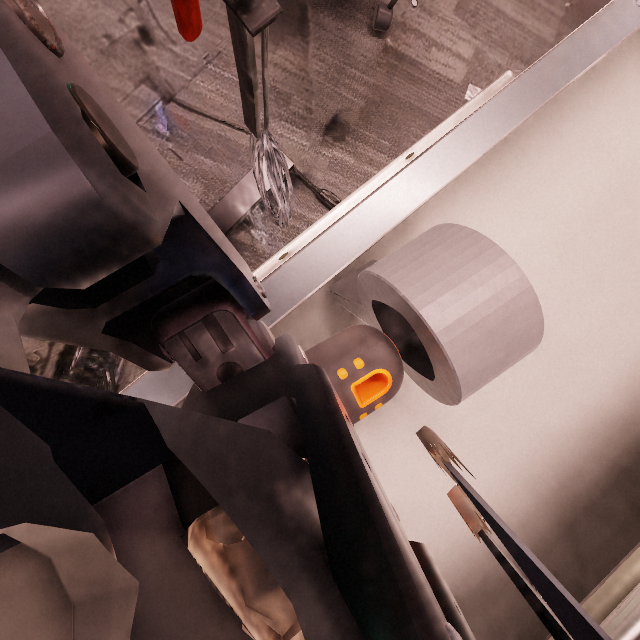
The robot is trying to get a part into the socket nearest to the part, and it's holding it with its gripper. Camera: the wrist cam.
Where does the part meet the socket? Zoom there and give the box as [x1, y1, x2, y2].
[300, 250, 450, 400]
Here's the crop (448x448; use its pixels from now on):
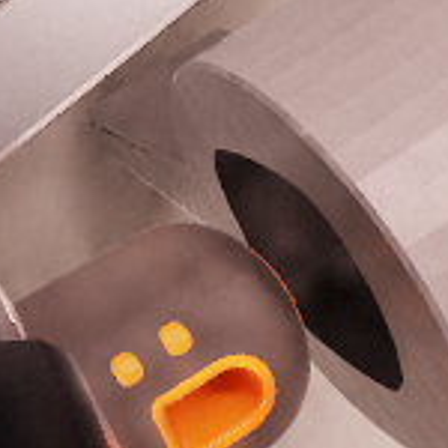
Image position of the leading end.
(275, 289)
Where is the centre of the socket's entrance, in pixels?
(301, 265)
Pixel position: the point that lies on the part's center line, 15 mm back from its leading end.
(181, 349)
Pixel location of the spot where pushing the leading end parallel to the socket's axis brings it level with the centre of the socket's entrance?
(298, 273)
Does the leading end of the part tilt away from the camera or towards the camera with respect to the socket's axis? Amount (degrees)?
7° away
